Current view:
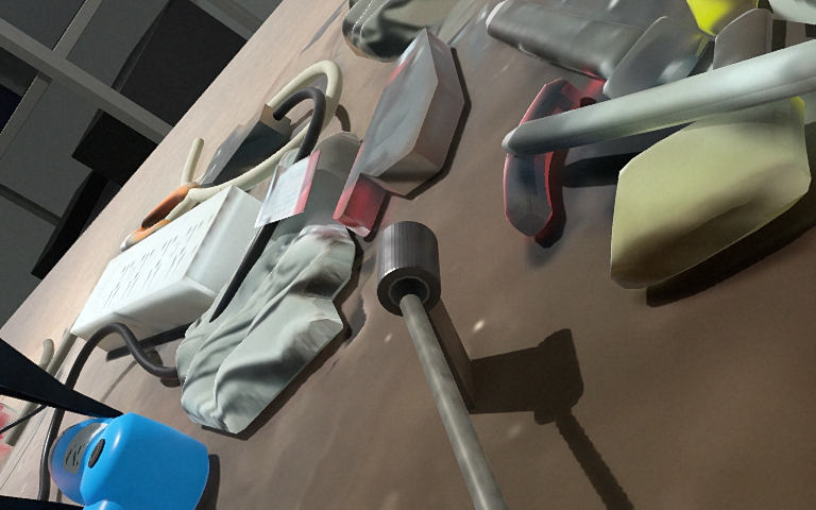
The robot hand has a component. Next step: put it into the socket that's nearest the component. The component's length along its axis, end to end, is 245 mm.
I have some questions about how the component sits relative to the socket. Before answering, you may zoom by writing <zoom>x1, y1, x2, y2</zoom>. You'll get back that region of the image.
<zoom>350, 250, 490, 390</zoom>
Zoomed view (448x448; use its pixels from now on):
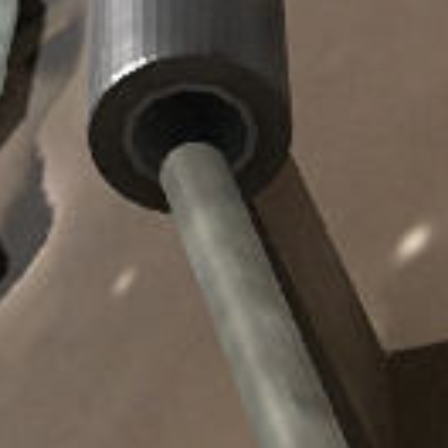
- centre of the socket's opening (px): (189, 136)
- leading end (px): (194, 173)
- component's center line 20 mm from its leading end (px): (240, 289)
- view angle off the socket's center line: 38°
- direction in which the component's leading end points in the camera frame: [-0.16, -0.36, 0.92]
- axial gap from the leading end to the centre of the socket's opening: 4.7 mm
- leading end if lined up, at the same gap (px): (191, 175)
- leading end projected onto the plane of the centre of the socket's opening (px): (192, 134)
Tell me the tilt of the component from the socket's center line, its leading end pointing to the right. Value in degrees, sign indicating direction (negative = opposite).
-9
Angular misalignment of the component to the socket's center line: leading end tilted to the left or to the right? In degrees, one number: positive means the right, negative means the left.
-9
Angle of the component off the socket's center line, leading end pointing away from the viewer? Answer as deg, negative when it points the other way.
+14
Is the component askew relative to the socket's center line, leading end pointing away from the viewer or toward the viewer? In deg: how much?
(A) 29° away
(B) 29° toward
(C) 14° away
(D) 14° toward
C
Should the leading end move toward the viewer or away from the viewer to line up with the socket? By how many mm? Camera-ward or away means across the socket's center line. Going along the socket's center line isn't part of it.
0.2 mm away
